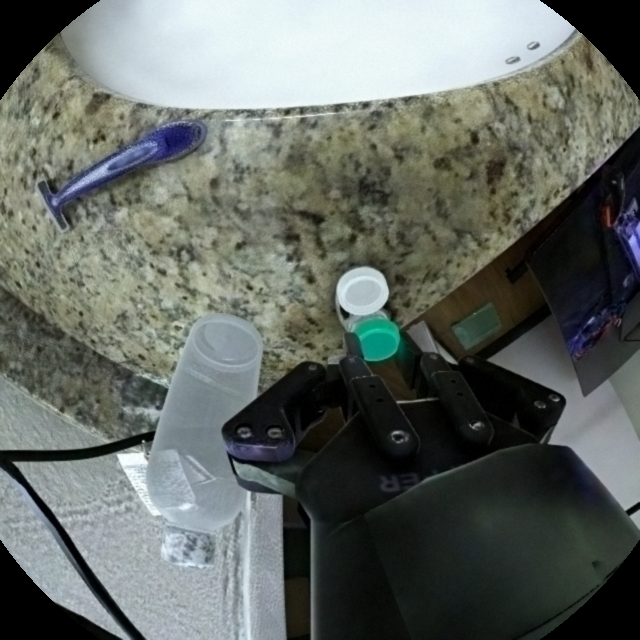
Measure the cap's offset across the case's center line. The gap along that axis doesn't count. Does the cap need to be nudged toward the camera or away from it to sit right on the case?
Away from it
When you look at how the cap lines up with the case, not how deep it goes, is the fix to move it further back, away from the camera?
Yes
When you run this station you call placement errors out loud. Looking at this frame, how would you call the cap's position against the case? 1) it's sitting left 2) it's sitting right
2
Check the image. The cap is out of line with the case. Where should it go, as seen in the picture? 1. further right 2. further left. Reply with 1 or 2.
2
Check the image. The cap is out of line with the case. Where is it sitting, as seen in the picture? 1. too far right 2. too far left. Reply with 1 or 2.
1
